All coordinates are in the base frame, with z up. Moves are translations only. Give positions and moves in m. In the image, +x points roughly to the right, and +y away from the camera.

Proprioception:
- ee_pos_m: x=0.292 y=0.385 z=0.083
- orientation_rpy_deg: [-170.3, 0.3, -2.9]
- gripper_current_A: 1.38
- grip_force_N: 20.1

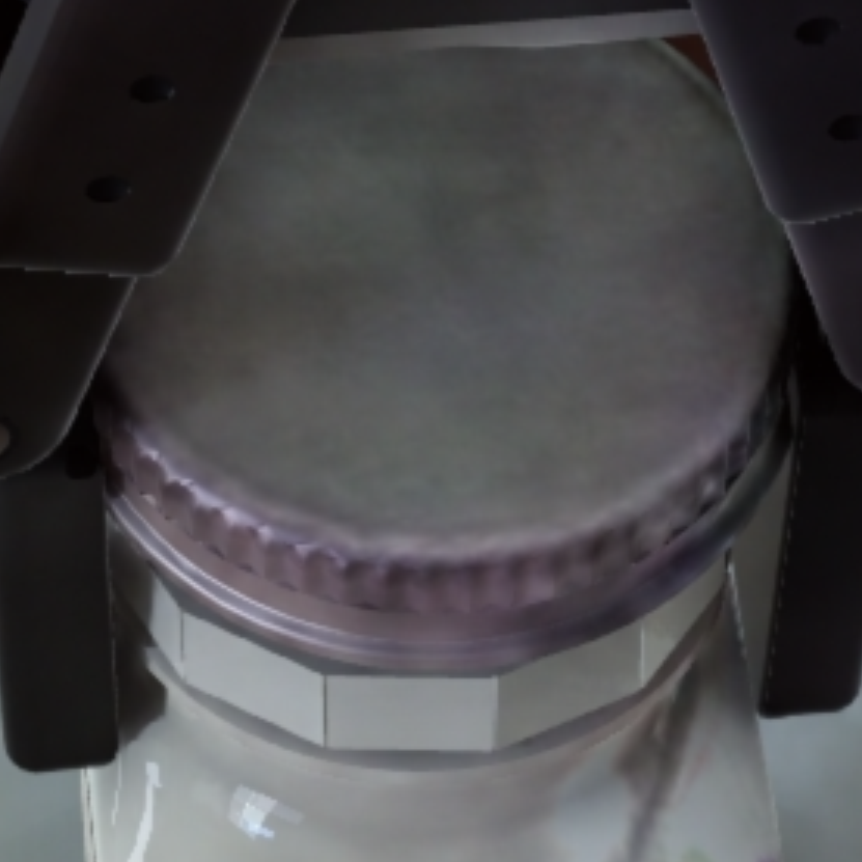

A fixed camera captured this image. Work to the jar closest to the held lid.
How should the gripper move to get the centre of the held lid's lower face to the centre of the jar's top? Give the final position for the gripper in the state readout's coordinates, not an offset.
x=0.291 y=0.387 z=0.073
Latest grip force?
20.1 N
